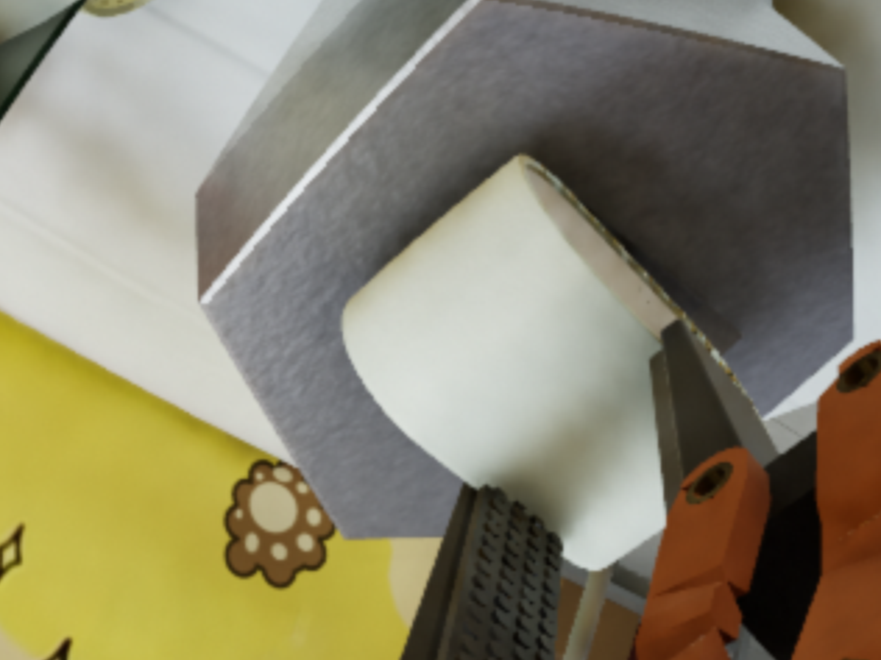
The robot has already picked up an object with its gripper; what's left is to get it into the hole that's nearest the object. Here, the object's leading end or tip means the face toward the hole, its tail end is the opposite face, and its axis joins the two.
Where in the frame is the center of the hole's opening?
(572, 322)
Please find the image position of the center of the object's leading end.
(552, 320)
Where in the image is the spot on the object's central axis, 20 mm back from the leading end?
(568, 376)
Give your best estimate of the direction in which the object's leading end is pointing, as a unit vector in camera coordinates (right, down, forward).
[-0.20, -0.58, 0.79]
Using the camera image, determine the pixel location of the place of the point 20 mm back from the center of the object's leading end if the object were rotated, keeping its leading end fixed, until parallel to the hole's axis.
(583, 384)
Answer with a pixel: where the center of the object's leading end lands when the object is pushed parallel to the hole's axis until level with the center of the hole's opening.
(544, 305)
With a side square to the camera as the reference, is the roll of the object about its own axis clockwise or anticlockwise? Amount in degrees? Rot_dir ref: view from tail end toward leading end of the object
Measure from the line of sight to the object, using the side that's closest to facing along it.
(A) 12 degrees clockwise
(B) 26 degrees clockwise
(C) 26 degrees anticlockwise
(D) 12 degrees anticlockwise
C
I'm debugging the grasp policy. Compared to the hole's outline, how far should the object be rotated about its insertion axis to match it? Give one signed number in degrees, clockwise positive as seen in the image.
-5°
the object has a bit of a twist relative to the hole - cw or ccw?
cw
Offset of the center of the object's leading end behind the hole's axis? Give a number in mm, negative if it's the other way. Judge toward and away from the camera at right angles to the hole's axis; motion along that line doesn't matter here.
-7.8
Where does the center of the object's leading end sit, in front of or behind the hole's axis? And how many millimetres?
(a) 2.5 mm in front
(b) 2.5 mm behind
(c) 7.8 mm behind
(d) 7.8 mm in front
d
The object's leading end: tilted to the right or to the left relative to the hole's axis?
right
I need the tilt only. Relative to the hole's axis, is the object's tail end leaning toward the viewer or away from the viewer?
toward
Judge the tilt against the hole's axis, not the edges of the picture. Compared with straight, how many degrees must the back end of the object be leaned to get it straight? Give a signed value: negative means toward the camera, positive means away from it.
+10°
